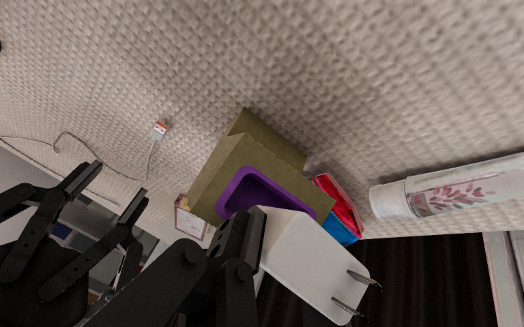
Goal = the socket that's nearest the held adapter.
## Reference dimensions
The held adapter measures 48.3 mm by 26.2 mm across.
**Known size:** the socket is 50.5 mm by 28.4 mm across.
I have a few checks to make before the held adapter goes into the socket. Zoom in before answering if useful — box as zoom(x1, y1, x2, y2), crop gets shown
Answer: zoom(130, 67, 390, 327)
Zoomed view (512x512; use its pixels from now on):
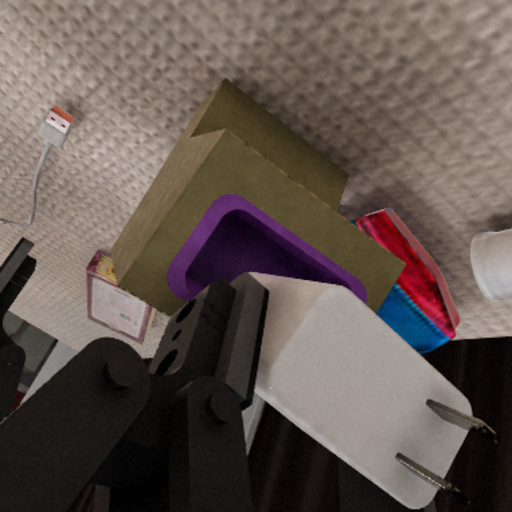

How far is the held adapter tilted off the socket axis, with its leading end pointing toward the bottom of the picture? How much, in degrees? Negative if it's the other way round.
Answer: +8

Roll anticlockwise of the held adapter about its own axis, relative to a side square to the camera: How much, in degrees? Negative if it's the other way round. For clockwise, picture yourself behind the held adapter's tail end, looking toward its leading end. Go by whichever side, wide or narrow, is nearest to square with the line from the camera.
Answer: -13

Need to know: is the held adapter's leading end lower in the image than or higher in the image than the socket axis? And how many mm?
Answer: lower, 18 mm

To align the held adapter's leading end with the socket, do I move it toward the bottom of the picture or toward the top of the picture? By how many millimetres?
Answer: up, 18 mm

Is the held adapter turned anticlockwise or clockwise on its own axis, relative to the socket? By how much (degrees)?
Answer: clockwise, 7°

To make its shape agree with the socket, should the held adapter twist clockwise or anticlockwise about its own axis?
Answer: anticlockwise

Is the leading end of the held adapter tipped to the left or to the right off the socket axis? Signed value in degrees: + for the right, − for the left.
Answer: -5

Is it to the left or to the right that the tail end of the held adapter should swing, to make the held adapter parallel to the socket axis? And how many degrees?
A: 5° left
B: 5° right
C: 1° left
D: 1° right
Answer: A

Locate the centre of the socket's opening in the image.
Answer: (273, 287)

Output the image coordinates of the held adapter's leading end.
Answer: (279, 351)

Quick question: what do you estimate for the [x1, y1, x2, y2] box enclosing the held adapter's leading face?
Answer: [189, 263, 358, 437]

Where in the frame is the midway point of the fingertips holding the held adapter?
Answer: (306, 375)

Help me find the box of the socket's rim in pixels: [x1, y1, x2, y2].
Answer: [176, 201, 359, 368]

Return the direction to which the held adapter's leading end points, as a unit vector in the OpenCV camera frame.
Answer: [-0.38, 0.09, 0.92]

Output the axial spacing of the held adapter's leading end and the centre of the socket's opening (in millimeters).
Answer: 6 mm

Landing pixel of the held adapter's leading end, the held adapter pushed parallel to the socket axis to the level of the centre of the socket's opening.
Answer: (273, 345)

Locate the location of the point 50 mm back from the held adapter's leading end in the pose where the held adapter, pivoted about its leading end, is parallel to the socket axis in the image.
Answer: (364, 438)
